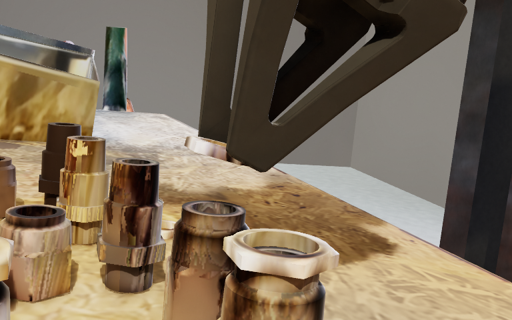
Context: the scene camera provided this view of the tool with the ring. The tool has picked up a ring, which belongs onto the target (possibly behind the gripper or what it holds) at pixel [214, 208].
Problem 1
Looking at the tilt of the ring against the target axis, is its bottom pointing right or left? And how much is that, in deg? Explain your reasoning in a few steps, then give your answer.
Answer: Bottom at x=224, y=157
10 mm back along its center line: x=232, y=128
If it were straight, that would be at x=227, y=127
The difference has a component of 5.5 px right
At about 3.01 px/mm, that's 5.5 / 3.01 = 1.8 mm
Its upper end leans asin(1.8 / 10) = 10° that way, so its bottom points left
=> Left, 10 degrees

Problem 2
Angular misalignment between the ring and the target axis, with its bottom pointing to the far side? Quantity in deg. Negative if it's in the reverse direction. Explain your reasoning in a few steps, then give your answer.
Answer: If it were straight, the ring would be seen about 81° from end-on
It's seen about 86° from end-on
Its upper end leans 86 - 81 = 5° to the far side, so its bottom points to the near side
=> -5

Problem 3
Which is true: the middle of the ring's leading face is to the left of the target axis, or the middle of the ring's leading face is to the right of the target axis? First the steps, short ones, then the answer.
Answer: Bottom at x=224, y=157, target at x=214, y=208
Gap along the axis ≈ 16.5 mm
Pushed straight on, it lands at x=220, y=205
Its miss has a component of 6.2 px right
Scale that way ≈ 2.99 px/mm
Offset = 6.2 / 2.99 = 2.1 mm
=> Right

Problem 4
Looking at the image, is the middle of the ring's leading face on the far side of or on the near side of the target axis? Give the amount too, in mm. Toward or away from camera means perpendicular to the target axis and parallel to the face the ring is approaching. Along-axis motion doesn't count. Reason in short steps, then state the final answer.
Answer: Bottom at x=224, y=157, target at x=214, y=208
Gap along the axis ≈ 16.5 mm
Pushed straight on, it lands at x=220, y=205
Its miss has a component of 3.0 px to the far side
Scale that way ≈ 0.71 px/mm
Offset = 3.0 / 0.71 = 4.2 mm
=> Far side, 4.2 mm

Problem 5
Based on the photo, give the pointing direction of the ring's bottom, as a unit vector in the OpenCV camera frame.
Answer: [-0.27, 0.96, 0.07]

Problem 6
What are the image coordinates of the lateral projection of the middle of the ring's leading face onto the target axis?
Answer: x=218, y=158
